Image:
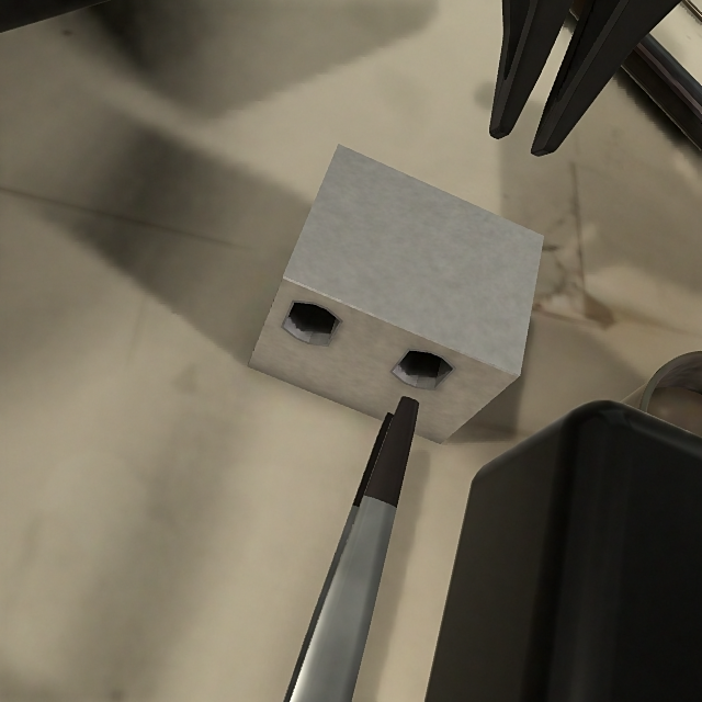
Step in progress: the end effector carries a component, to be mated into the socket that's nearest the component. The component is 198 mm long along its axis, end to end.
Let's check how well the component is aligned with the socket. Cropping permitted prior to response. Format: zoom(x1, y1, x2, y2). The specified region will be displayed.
zoom(270, 310, 560, 600)
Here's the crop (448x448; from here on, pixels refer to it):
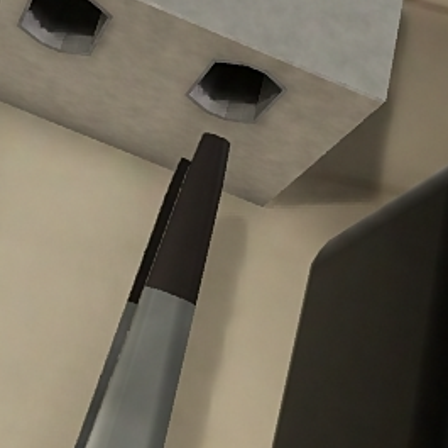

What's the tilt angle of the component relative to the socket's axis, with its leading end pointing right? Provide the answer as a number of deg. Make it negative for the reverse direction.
1

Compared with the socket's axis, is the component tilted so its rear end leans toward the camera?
no

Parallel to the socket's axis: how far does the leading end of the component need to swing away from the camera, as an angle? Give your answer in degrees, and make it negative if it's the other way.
3

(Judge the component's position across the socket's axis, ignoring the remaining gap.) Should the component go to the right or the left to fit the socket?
It should go to the right.
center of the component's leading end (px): (204, 151)
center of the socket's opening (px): (234, 92)
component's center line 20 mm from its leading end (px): (175, 250)
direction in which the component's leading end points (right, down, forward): [0.29, -0.83, 0.48]
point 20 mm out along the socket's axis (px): (211, 183)
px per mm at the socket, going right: 5.3
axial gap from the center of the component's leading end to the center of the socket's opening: 13.9 mm
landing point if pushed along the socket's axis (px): (221, 89)
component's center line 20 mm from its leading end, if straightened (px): (178, 248)
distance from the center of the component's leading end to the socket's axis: 2.7 mm
